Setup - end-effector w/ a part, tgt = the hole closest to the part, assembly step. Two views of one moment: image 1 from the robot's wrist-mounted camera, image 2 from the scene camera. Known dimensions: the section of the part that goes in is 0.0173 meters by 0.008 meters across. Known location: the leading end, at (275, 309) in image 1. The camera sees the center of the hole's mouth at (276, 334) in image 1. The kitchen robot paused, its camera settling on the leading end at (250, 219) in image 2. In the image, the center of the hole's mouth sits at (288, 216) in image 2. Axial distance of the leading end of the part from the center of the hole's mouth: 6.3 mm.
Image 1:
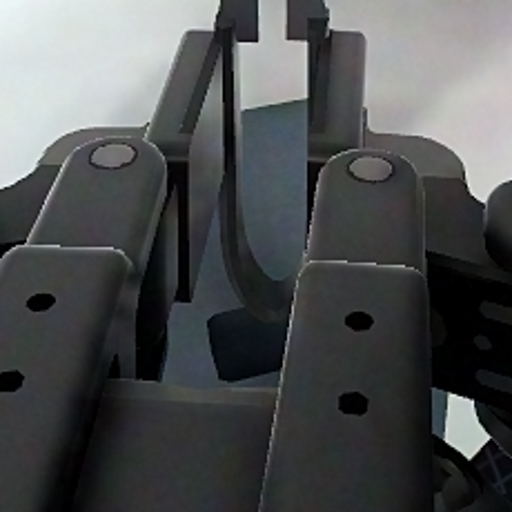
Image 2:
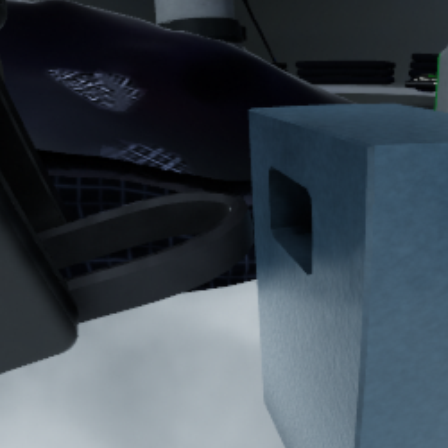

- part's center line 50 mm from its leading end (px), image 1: (272, 36)
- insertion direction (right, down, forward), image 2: [0.96, -0.15, 0.24]
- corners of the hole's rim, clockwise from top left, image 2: (267, 163), (312, 192), (312, 280), (270, 234)

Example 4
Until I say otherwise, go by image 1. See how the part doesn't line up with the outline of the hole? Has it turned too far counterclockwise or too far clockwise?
clockwise

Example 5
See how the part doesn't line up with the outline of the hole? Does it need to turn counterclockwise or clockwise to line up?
counterclockwise
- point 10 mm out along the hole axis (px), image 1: (276, 291)

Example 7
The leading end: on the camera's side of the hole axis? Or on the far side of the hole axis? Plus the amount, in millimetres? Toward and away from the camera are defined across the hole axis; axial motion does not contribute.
camera's side, 0.3 mm

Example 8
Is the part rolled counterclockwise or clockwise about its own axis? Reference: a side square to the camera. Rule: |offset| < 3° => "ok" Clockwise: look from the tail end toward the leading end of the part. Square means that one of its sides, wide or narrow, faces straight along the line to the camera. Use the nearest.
clockwise
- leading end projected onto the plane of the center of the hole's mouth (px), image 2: (288, 215)
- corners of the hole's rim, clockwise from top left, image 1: (203, 316), (329, 286), (352, 352), (218, 386)
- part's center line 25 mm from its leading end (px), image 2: (96, 263)

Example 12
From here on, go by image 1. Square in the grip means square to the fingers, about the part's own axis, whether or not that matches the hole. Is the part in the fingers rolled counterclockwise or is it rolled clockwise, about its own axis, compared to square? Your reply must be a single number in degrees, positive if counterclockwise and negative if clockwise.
-1
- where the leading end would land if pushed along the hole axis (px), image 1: (275, 335)

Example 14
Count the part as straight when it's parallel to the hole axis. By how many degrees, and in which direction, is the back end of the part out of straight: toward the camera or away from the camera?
9°, away from the camera

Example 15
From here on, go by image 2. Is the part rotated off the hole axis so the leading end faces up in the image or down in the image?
up

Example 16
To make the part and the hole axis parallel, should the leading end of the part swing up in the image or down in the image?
down
